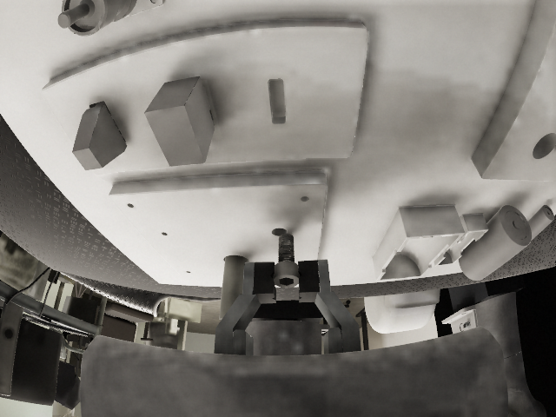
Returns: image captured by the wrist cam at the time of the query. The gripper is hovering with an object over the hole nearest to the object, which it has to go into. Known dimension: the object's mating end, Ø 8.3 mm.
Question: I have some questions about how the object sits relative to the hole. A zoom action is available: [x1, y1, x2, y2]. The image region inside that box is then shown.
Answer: [220, 200, 320, 300]
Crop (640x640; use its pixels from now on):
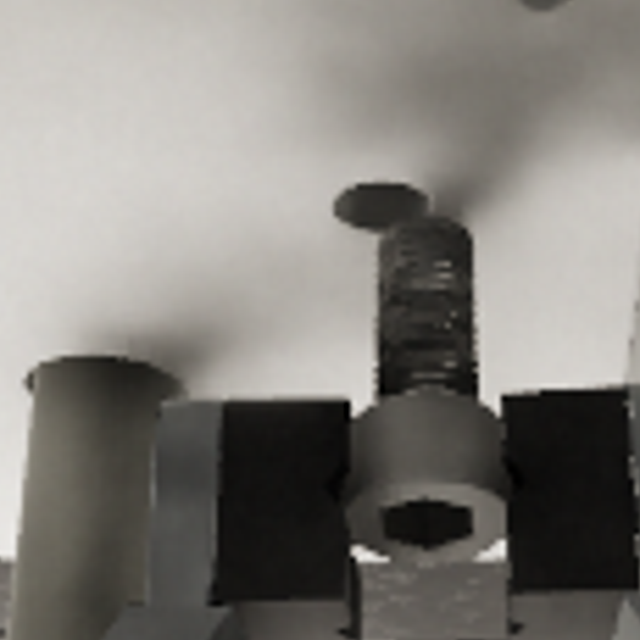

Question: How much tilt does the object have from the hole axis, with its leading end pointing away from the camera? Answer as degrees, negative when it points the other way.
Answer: 12

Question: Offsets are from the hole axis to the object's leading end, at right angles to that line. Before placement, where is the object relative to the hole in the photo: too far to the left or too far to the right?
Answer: It's too far to the right.

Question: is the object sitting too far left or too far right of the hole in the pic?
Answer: too far right

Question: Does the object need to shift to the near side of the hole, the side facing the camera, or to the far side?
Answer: near

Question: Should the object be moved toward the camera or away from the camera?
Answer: toward the camera

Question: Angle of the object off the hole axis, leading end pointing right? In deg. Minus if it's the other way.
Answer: 0

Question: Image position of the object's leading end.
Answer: (425, 242)

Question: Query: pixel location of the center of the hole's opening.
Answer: (382, 208)

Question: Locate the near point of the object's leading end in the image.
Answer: (425, 209)

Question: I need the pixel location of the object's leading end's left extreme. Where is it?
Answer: (375, 242)

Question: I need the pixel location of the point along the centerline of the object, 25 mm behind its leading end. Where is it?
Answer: (427, 488)

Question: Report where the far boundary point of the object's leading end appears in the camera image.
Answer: (424, 274)

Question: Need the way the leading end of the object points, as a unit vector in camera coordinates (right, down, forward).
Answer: [0.01, -0.67, 0.74]

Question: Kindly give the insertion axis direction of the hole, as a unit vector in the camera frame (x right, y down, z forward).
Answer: [0.01, -0.81, 0.58]

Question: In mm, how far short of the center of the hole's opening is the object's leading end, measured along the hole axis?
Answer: 2.4 mm

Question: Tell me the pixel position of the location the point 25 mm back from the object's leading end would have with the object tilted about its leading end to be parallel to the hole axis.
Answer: (426, 518)

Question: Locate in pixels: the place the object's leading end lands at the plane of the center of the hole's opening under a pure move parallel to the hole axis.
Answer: (424, 218)
